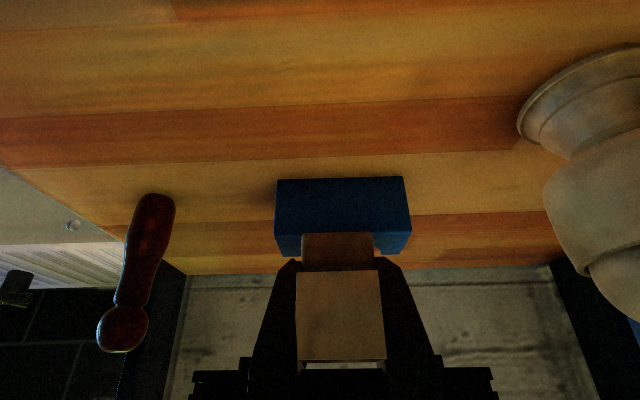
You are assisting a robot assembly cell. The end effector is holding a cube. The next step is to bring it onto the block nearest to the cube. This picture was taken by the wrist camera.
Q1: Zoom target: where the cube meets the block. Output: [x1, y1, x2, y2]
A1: [230, 200, 420, 390]
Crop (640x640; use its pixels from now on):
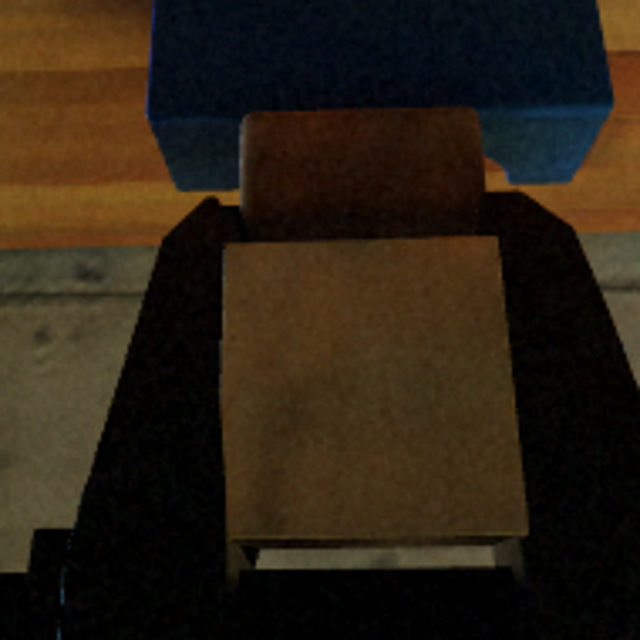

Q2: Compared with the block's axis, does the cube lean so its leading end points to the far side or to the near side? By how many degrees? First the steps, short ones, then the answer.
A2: If it were straight, the cube would be seen about 75° from end-on
It's seen about 75° from end-on
Its rear end leans 75 - 75 = 0°
Answer: 0°

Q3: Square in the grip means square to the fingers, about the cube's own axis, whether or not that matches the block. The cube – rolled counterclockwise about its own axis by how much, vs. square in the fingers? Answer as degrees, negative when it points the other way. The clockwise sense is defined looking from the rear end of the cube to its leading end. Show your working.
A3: Across its leading end, its midline runs from x=239, y=277 to x=486, y=270
Square in the fingers, that would run from x=239, y=277 to x=486, y=270
So it's rolled about 0°
Answer: 0

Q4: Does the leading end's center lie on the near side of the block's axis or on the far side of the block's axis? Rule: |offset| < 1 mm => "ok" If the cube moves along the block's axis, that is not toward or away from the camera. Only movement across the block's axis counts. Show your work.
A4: Leading end at x=362, y=273, block at x=363, y=251
Gap along the axis ≈ 5.5 mm
Pushed straight on, it lands at x=360, y=229
Its miss has a component of 22.5 px to the near side
Scale that way ≈ 2.3 px/mm
Offset = 22.5 / 2.3 = 9.8 mm
Answer: Near side

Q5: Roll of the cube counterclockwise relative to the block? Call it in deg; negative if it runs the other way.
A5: 1

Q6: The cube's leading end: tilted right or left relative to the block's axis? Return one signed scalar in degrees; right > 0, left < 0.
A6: 0
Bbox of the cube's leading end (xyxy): [224, 234, 497, 305]
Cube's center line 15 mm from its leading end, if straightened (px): x=368, y=407
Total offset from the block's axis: 9.8 mm
